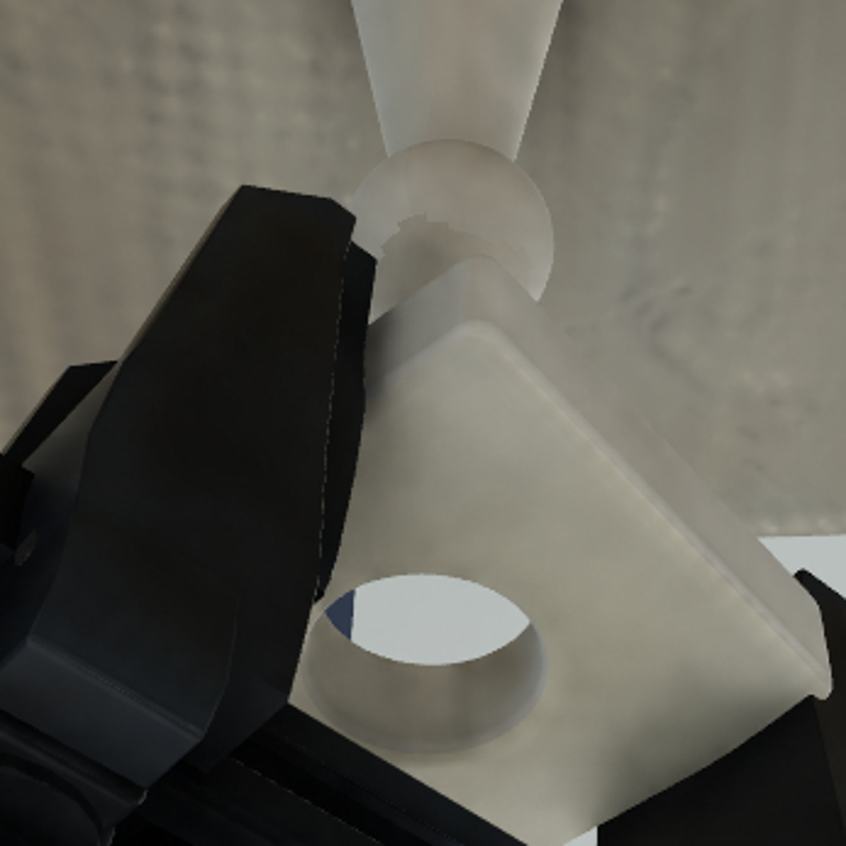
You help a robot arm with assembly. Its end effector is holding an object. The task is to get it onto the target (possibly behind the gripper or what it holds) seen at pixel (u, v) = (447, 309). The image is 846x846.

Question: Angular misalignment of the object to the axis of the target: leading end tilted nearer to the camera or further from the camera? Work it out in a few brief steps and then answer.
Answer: Leading end at (432, 579)
10 mm back along its center line: (426, 671)
If it were straight, that would be at (429, 679)
The difference has a component of 7.6 px nearer to the camera
At about 8.99 px/mm, that's 7.6 / 8.99 = 0.8 mm
Its back end leans asin(0.8 / 10) = 5° that way, so its leading end points further from the camera
Final answer: Further
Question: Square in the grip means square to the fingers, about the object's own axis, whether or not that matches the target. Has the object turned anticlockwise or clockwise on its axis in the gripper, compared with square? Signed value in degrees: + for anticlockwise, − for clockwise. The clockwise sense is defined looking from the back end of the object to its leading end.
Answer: -9
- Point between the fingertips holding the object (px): (497, 501)
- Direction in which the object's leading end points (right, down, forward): [-0.03, -0.56, 0.83]
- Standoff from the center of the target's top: 33.5 mm
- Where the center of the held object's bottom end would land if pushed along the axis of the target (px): (441, 309)
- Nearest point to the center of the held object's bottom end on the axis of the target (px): (439, 579)
